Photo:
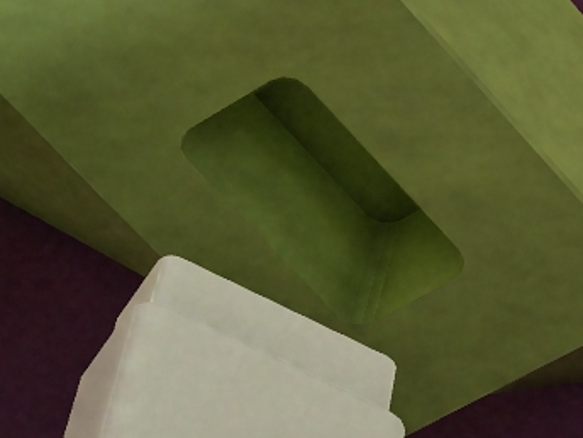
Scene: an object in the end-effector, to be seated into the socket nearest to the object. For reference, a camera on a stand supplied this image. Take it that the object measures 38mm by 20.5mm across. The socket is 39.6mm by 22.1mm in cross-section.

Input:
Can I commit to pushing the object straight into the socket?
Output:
Not yet. Tilt the object's rear end 3° to the left and 3° toward the viewer, pivoting on its leading end. Roll it 21° clockwise, as seen from its rear end. Shift the object 3.0 mm to the right and 1.2 mm away from the viewer. Then push it straight in.
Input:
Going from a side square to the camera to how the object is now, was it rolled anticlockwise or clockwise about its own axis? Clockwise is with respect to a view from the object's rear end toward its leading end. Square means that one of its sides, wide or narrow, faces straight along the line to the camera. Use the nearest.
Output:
Clockwise
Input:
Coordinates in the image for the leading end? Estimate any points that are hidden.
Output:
(256, 345)
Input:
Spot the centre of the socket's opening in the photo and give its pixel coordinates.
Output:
(323, 204)
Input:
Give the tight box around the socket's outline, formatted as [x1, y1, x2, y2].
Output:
[169, 68, 475, 332]
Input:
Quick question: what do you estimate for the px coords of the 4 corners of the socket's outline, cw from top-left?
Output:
(169, 140), (290, 68), (475, 267), (353, 332)
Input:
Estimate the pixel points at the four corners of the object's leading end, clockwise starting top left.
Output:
(165, 250), (402, 363), (342, 436), (110, 328)
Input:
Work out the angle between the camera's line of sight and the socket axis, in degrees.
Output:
40°
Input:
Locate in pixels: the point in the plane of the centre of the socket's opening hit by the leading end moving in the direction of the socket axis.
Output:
(304, 191)
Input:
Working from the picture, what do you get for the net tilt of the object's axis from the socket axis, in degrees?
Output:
4°
